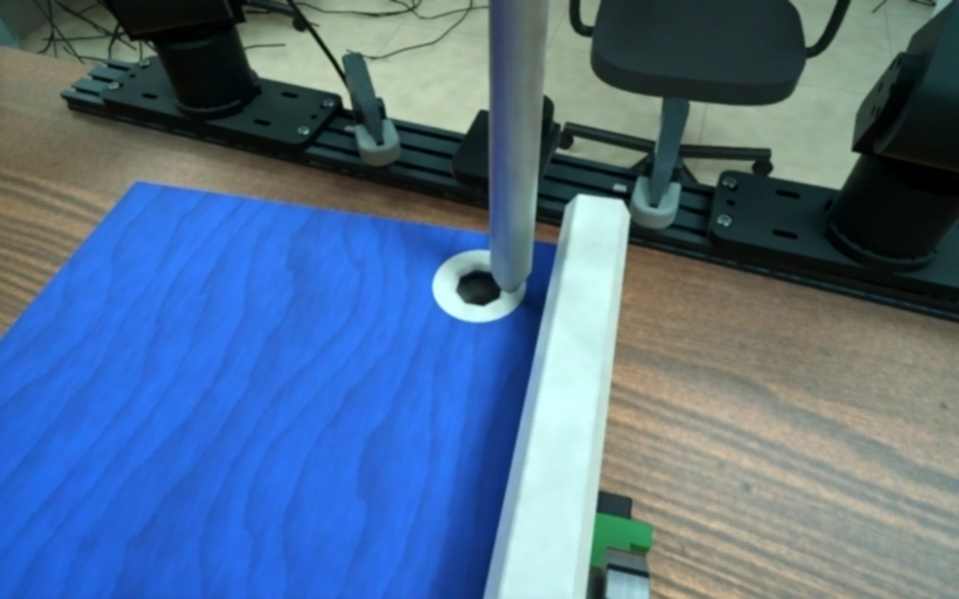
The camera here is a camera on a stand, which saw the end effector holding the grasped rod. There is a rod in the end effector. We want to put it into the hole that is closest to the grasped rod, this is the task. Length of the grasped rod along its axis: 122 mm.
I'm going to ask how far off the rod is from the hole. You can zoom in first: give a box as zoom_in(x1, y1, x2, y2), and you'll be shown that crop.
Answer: zoom_in(420, 180, 610, 370)
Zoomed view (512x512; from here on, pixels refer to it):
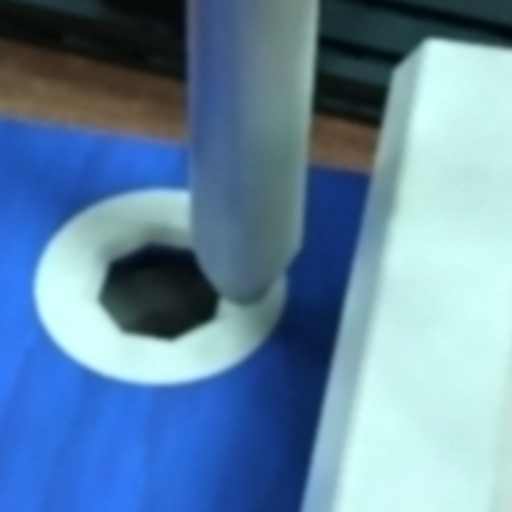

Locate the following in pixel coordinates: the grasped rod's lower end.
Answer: (243, 291)

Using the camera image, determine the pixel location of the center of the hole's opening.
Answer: (161, 282)

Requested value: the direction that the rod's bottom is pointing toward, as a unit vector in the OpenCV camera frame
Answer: [0.02, 0.65, 0.76]

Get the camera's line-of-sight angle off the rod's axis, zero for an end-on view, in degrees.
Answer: 41.5

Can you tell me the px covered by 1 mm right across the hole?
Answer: 13.9

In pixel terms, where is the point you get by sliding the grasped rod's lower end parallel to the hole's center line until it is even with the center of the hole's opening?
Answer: (242, 307)

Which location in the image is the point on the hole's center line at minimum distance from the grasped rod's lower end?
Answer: (160, 265)

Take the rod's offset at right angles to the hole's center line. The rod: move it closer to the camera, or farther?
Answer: Farther

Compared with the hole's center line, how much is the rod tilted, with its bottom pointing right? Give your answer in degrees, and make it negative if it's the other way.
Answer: -0.3

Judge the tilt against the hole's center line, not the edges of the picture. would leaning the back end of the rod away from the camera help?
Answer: no

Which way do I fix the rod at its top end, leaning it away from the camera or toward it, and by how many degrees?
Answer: Toward the camera, 2.2°
